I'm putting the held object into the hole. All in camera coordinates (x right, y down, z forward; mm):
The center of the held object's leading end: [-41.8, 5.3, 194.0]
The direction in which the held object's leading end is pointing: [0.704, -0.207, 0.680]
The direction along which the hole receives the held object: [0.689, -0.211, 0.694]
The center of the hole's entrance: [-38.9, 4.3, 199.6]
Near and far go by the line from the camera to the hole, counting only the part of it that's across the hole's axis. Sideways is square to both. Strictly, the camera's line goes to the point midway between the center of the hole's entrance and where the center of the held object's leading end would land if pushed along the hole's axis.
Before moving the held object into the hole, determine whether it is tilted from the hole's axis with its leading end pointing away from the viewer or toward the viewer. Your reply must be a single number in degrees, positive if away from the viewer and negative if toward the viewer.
-1.1
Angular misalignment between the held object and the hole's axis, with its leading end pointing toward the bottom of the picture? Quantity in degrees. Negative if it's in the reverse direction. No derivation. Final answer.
+0.4
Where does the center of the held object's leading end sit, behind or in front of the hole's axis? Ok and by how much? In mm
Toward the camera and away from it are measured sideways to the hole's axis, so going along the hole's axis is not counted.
In front, 1.9 mm
